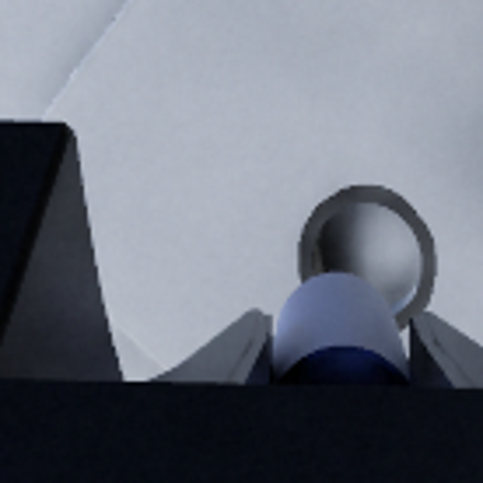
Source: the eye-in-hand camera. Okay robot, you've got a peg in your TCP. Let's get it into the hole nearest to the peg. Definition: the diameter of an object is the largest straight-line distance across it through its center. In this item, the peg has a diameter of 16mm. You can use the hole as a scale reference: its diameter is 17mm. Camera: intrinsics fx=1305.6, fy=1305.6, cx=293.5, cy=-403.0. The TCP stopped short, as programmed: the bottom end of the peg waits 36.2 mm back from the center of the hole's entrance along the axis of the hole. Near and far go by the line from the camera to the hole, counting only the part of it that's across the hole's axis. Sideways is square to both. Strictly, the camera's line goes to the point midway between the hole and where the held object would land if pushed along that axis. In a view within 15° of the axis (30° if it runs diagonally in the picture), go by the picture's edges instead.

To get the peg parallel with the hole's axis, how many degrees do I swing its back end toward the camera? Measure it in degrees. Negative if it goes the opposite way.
-9

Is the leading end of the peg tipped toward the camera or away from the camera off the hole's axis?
Away

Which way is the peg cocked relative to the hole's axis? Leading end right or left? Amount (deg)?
5° left

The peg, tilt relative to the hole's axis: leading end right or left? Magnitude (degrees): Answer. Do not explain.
5° left

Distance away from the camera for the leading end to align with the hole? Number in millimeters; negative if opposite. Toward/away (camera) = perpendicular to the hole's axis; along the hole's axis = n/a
-1
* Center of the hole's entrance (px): (366, 262)
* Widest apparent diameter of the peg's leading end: 141 px
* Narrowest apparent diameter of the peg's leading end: 123 px
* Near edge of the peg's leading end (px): (361, 277)
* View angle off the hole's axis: 15°
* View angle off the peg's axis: 10°
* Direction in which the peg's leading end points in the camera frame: [0.01, 0.34, 0.94]
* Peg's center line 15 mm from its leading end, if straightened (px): (320, 381)
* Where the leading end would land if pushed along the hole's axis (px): (366, 266)
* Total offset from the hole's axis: 1 mm
